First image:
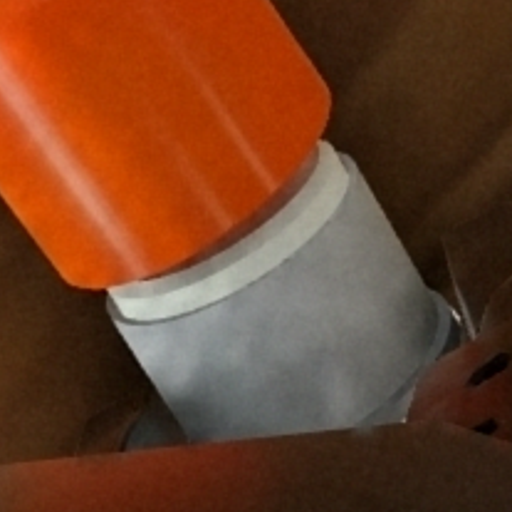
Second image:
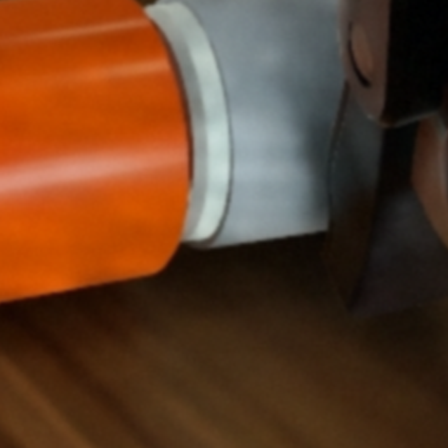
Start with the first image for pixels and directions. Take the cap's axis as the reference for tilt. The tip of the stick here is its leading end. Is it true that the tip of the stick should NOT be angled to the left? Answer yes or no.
no
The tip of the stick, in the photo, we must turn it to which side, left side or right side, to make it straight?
left
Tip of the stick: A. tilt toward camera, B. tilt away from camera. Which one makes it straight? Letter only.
A
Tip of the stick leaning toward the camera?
No
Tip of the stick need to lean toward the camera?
Yes
